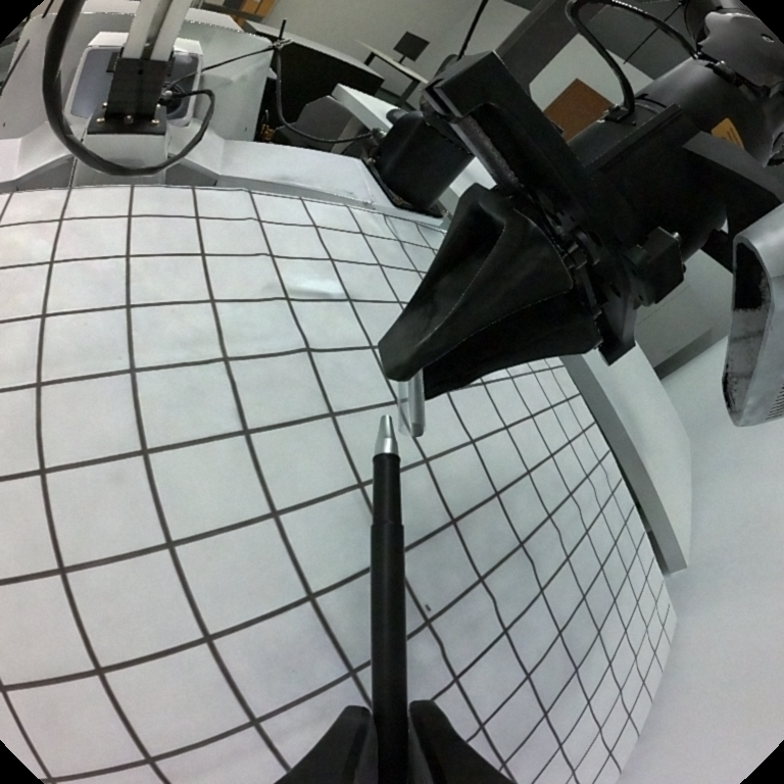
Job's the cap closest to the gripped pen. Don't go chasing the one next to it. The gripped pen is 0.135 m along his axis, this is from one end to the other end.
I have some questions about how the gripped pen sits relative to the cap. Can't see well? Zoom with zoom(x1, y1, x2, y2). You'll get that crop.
zoom(320, 330, 470, 480)
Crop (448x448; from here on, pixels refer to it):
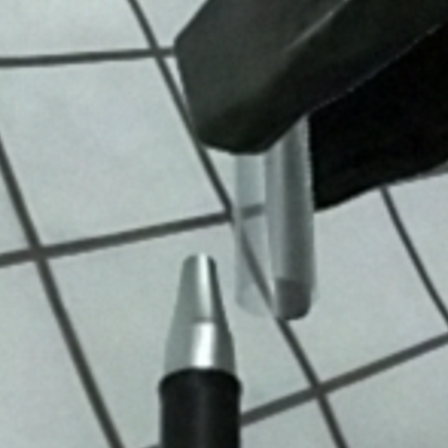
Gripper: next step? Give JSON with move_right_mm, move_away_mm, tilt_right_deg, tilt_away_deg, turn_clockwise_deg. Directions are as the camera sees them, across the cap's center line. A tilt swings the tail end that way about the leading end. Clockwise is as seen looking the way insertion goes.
{"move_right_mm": 8.7, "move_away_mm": 9.7, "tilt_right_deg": 0, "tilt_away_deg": 3, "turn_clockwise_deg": 0}
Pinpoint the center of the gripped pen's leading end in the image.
(198, 261)
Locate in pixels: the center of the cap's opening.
(277, 298)
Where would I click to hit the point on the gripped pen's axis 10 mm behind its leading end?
(199, 340)
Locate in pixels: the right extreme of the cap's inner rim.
(315, 297)
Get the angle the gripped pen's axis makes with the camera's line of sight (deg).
56
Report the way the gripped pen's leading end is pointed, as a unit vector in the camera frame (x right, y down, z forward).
[-0.02, -0.78, 0.62]
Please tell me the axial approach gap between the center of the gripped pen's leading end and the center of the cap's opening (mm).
0
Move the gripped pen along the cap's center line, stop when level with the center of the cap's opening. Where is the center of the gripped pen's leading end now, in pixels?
(198, 257)
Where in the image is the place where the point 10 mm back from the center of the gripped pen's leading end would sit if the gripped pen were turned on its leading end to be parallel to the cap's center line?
(199, 343)
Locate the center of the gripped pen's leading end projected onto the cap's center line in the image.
(277, 302)
